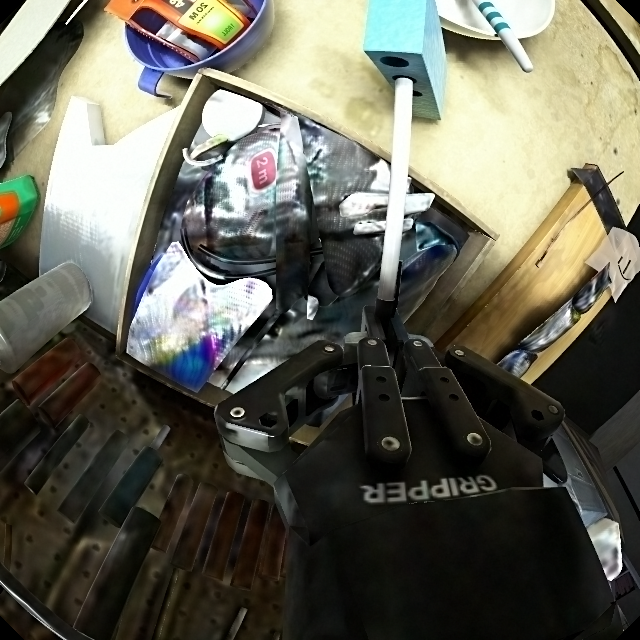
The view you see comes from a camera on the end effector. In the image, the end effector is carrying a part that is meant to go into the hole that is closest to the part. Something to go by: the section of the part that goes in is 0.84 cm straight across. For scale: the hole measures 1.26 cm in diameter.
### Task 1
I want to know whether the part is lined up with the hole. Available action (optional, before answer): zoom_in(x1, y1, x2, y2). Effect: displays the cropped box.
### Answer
zoom_in(350, 50, 450, 150)
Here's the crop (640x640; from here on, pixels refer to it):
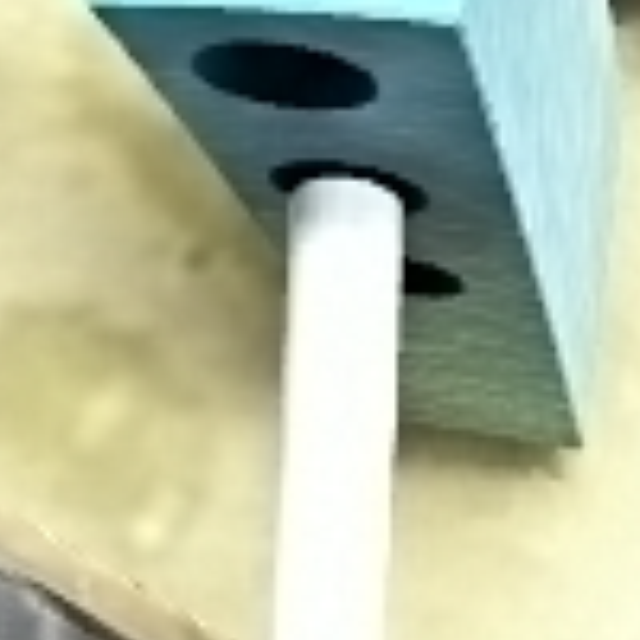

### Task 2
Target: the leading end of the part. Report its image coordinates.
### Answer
[346, 196]

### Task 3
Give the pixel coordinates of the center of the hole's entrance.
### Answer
[348, 188]

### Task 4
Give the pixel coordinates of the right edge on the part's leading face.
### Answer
[402, 203]

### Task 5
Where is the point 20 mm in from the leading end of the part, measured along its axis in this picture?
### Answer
[336, 426]

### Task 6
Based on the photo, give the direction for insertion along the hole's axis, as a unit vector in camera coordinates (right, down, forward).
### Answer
[0.11, -0.87, -0.48]

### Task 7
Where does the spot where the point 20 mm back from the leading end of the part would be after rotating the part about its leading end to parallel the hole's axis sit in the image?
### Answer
[317, 429]

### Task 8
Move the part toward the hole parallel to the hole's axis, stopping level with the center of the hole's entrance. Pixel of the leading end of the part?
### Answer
[349, 175]

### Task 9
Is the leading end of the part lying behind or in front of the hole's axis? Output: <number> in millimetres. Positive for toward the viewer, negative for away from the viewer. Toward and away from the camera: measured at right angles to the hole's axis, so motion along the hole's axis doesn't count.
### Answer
3.5

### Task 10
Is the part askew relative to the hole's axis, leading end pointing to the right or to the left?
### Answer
left

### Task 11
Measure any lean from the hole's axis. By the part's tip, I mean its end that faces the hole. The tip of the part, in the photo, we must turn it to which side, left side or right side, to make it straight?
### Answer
right
